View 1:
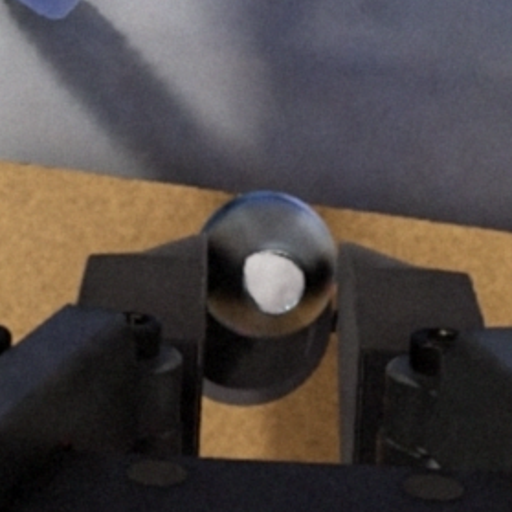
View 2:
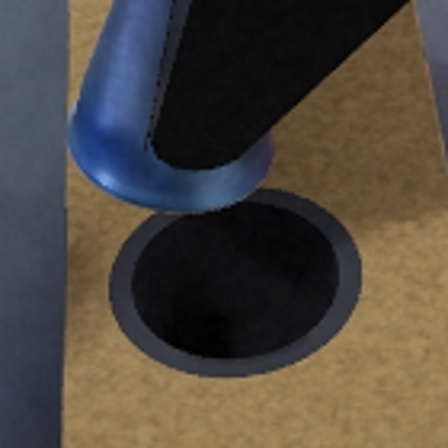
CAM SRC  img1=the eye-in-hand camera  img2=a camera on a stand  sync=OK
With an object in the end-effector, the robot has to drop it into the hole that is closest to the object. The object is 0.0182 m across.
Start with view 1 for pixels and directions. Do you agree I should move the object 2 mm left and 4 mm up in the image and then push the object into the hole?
No. That move goes the wrong way. Swing the object's top 13 degrees up in the image, pivoting on its bottom. Shift the object 2 mm left and 4 mm down in the image. Then slide it straight in.
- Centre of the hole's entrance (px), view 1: (243, 314)
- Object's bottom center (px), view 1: (264, 264)
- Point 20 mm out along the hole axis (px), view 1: (248, 291)
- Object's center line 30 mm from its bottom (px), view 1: (274, 281)
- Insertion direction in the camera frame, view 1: [-0.01, 0.35, 0.94]
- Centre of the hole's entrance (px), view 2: (235, 277)
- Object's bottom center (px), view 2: (170, 141)
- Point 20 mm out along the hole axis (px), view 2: (215, 122)
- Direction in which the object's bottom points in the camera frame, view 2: [-0.14, 0.74, 0.66]
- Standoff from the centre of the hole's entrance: 17 mm
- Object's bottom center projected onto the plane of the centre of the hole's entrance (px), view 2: (189, 268)
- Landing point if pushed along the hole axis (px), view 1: (259, 285)
